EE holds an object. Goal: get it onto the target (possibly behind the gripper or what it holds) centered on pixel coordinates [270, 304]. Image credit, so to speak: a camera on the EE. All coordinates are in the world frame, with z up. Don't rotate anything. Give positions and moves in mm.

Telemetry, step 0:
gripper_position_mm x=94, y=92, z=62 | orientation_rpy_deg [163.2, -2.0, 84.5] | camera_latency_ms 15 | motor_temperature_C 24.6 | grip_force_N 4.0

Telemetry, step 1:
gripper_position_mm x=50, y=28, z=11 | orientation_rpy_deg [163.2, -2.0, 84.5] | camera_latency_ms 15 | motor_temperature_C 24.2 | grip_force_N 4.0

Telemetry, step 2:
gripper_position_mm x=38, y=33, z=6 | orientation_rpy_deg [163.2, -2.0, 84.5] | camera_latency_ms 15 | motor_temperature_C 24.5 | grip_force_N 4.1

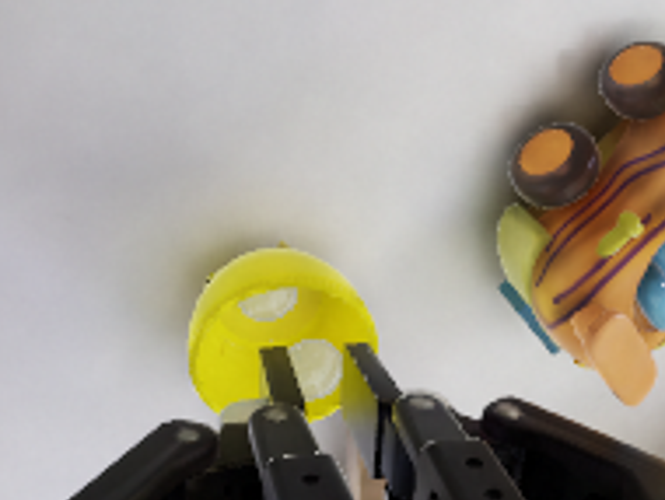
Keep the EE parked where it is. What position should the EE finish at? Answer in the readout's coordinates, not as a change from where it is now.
x=38, y=33, z=6
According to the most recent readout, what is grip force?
4.1 N
